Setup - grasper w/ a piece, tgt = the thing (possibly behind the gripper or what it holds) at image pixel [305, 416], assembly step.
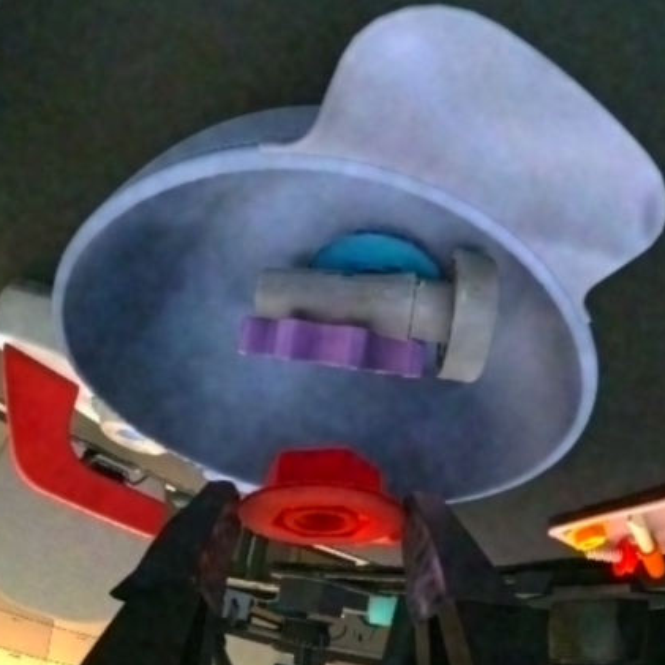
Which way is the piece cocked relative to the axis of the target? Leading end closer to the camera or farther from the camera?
farther
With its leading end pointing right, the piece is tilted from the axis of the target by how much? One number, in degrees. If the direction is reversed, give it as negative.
-8
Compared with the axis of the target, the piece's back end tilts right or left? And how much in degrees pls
right, 8°
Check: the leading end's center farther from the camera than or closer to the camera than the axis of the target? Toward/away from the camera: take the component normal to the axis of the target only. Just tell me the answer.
farther
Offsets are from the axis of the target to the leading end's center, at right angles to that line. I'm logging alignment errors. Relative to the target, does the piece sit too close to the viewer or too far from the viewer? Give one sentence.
It sits too far from the viewer.
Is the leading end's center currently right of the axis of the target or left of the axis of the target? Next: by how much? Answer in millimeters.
right, 7 mm
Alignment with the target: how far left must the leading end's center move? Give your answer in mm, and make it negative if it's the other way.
7
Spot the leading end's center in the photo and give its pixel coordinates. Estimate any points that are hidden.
[322, 473]
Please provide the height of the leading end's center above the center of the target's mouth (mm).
9 mm
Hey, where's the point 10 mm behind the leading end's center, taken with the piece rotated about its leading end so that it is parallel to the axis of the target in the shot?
[314, 514]
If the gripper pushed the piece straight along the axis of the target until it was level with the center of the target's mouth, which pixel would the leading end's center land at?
[329, 440]
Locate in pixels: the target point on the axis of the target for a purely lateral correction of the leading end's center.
[296, 452]
